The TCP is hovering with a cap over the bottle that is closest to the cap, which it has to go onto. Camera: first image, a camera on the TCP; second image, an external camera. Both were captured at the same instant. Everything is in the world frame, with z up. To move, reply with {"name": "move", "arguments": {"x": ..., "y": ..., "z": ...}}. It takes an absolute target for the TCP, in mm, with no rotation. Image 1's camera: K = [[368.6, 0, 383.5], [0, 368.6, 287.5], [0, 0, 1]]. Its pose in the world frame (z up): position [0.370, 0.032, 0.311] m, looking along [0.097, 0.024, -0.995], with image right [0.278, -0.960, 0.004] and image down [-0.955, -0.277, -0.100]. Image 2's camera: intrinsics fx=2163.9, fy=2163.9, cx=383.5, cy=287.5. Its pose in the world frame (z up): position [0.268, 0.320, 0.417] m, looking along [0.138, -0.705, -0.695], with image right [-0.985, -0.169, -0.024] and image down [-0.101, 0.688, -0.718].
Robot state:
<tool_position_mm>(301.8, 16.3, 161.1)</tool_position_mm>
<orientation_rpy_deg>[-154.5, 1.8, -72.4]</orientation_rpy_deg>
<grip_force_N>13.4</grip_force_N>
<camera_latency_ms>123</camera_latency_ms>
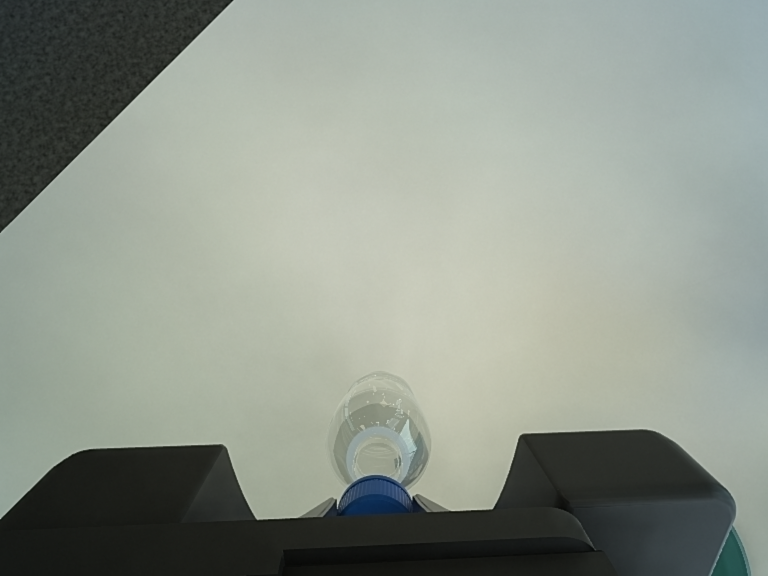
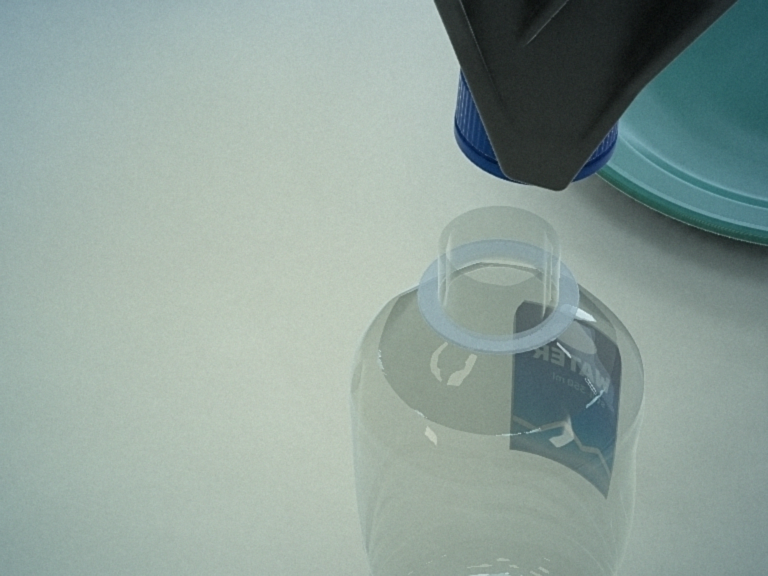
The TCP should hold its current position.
{"name": "move", "arguments": {"x": 301.8, "y": 16.3, "z": 161.1}}
